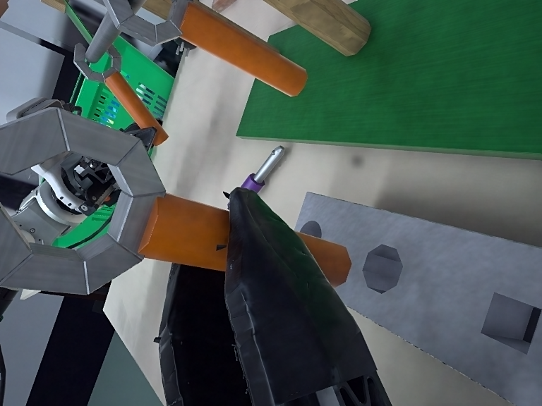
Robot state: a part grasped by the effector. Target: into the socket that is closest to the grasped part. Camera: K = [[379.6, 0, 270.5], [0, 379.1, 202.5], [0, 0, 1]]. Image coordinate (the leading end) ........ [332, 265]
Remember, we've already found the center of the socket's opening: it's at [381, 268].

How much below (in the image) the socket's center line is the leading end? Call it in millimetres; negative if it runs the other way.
+3.4
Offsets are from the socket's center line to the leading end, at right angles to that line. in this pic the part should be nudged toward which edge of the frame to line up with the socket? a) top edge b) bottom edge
a
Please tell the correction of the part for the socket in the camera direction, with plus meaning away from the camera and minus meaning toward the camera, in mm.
+2.0 mm
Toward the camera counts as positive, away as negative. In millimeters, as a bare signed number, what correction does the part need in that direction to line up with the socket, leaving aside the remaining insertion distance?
-2.0
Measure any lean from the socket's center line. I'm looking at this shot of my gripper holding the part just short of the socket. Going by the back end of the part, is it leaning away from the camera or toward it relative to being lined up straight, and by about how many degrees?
Toward the camera, 8°
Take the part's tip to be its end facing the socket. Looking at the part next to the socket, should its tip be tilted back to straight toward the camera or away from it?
Its tip should be tilted back toward the camera.
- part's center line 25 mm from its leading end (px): [280, 253]
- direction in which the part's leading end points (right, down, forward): [0.73, 0.25, 0.64]
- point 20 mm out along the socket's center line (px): [344, 258]
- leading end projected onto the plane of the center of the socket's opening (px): [383, 278]
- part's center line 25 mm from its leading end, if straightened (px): [273, 250]
